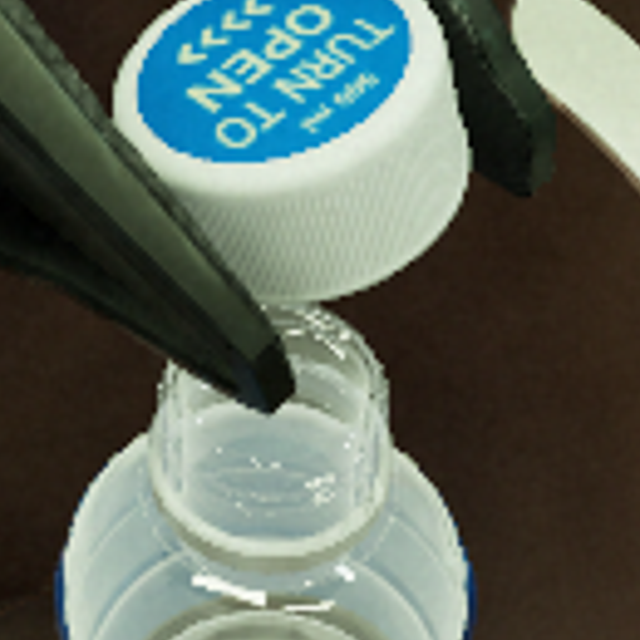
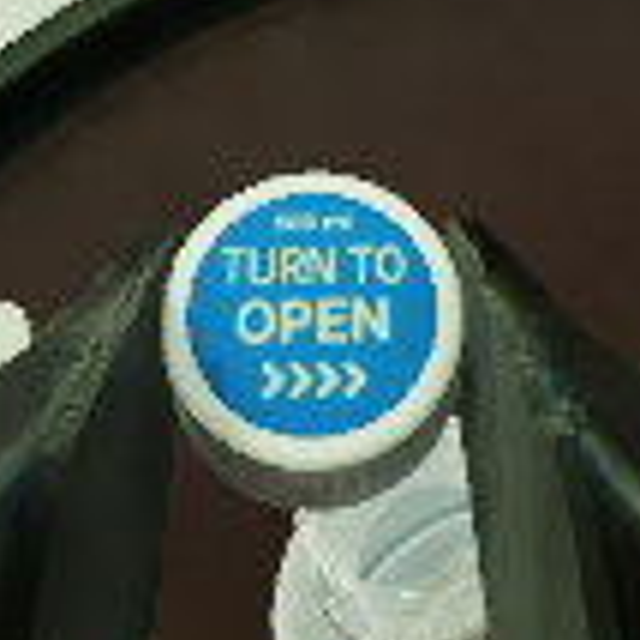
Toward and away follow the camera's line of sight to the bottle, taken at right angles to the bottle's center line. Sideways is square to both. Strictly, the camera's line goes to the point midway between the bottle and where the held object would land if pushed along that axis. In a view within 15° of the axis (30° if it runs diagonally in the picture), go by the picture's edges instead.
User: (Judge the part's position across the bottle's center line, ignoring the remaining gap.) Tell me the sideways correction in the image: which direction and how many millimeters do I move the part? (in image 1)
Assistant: Left, 1.5 mm
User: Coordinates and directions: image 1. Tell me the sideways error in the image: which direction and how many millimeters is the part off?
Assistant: Right, 1.5 mm
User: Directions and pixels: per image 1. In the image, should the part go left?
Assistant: Yes
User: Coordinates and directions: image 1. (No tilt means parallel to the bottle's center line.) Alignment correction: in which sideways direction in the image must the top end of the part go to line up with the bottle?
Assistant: Right
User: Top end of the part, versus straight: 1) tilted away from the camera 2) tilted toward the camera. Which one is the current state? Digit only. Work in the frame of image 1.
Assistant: 2
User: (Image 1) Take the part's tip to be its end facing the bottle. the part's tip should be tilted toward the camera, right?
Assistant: yes
